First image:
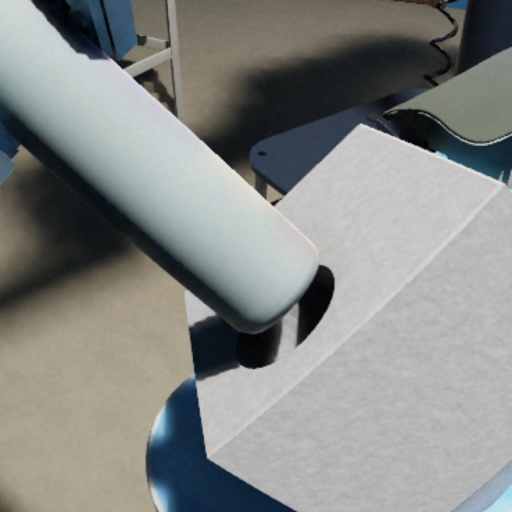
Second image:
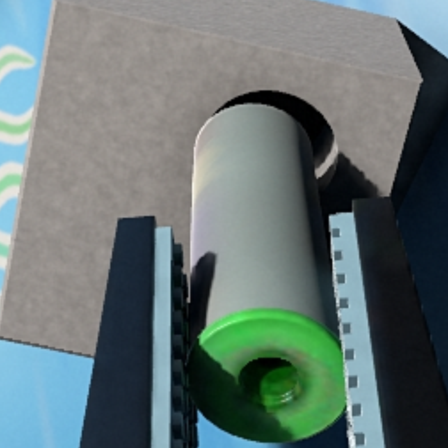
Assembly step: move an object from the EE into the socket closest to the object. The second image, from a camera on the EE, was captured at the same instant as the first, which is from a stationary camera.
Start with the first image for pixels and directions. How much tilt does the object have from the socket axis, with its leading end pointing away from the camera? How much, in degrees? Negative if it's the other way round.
-8

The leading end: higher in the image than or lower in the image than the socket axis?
Higher

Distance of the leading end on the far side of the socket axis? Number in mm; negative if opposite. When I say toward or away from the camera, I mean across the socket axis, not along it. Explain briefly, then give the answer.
The first image: leading end at (282, 293), socket at (283, 315)
The second image: leading end at (253, 150), socket at (269, 153)
Let g be the gap along the axis, d the offset away from the first image's camera, and s the offset downward in the first image
s ≈ -2.7 mm
In the first image it looks 2.5 mm out along the axis: 0.88 g + 0.48 d + 0.01 s = 2.5
In the second image it looks -0.5 mm out along the axis: 0.28 g + 0.96 d + 0.06 s = -0.5
Solving: g = 3.6 mm, d = -1.4 mm
Final answer: -1.4
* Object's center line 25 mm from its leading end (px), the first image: (169, 193)
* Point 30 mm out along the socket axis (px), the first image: (154, 198)
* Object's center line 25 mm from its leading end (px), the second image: (256, 220)
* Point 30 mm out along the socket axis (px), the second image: (270, 211)
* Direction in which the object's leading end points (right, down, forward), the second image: [-0.02, -0.51, 0.86]
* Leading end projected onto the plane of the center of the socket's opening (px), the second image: (253, 143)
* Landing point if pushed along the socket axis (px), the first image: (296, 306)
